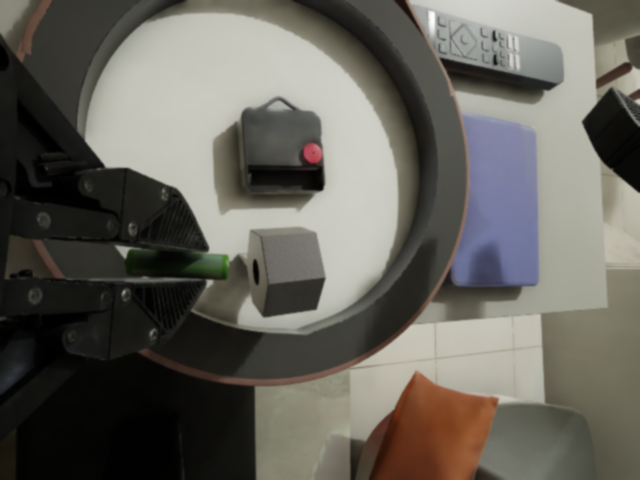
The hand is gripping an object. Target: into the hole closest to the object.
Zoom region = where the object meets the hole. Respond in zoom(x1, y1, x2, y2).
zoom(140, 180, 310, 350)
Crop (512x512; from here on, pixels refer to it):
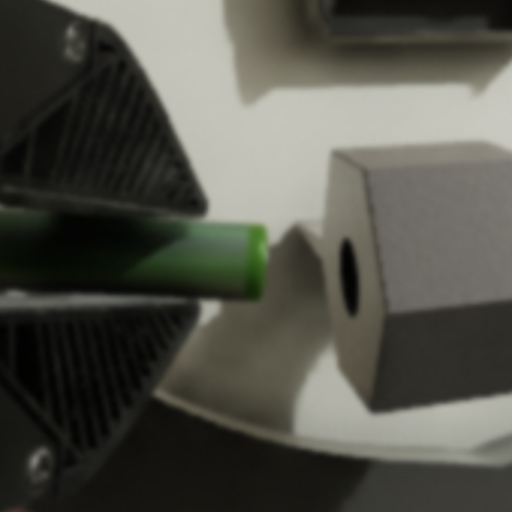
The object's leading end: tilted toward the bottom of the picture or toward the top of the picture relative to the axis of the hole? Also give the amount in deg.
Down, 9°
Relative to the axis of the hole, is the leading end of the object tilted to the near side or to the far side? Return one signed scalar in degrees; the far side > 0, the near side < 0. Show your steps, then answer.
If it were straight, the object would be seen about 81° from end-on
It's seen about 88° from end-on
Its tail end leans 88 - 81 = 7° to the far side, so its leading end points to the near side
Answer: -7
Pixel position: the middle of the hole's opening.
(349, 277)
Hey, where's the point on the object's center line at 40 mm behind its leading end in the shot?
(23, 250)
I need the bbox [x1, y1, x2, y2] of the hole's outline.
[339, 237, 358, 317]
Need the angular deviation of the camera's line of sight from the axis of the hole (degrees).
78°
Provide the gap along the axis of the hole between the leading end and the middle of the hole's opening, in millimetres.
14.7 mm
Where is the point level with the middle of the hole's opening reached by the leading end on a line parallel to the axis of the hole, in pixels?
(347, 255)
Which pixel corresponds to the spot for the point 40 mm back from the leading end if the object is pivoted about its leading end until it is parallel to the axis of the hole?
(20, 286)
